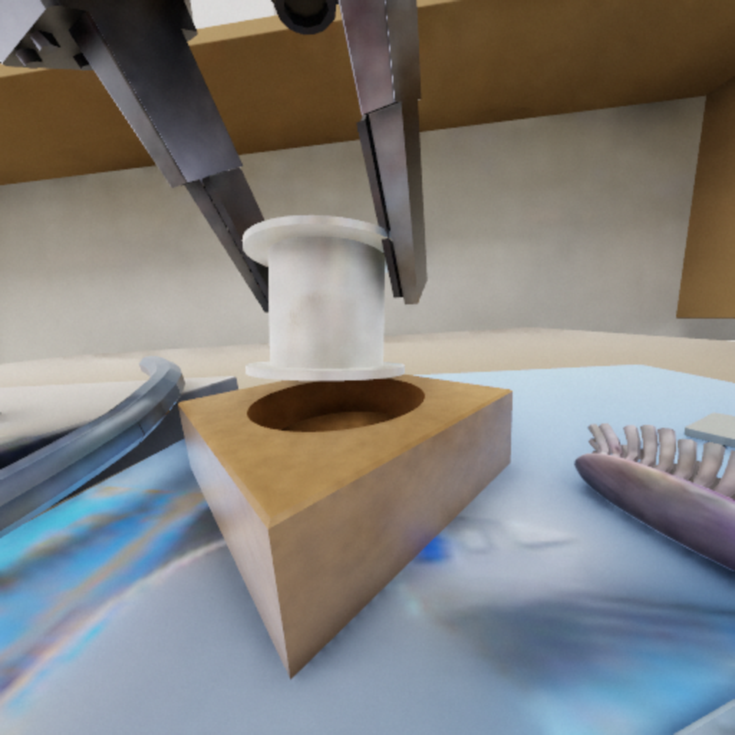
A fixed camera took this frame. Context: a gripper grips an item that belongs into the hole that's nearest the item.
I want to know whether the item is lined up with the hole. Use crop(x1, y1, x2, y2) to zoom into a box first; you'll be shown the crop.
crop(170, 150, 520, 500)
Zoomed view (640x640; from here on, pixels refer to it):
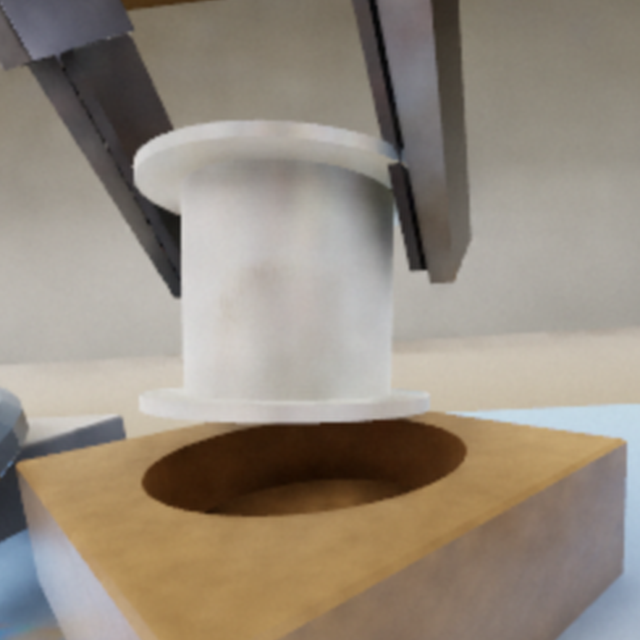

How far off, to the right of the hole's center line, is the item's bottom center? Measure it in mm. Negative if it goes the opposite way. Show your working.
Bottom at (290, 405), hole at (309, 451)
Gap along the axis ≈ 6.2 mm
Pushed straight in, it lands at (293, 438)
Its miss has a component of 14.2 px left
Scale that way ≈ 5.81 px/mm
Offset = 14.2 / 5.81 = 2.4 mm
Final answer: -2.4

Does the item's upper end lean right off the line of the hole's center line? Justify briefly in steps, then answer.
Bottom at (290, 405)
30 mm back along its center line: (290, 235)
If it were straight, that would be at (274, 232)
The difference has a component of 15.9 px right
At about 5.83 px/mm, that's 15.9 / 5.83 = 2.7 mm
Its upper end leans asin(2.7 / 30) = 5° that way, so its bottom points left
Final answer: yes

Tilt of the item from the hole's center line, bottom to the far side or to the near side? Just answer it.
near side

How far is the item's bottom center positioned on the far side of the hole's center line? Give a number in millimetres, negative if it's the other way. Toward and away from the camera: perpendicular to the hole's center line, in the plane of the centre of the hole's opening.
10.2

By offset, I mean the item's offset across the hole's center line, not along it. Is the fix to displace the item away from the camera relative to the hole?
No
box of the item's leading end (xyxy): [139, 394, 429, 423]
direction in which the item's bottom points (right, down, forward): [-0.01, 1.00, 0.08]
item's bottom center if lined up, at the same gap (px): (305, 415)
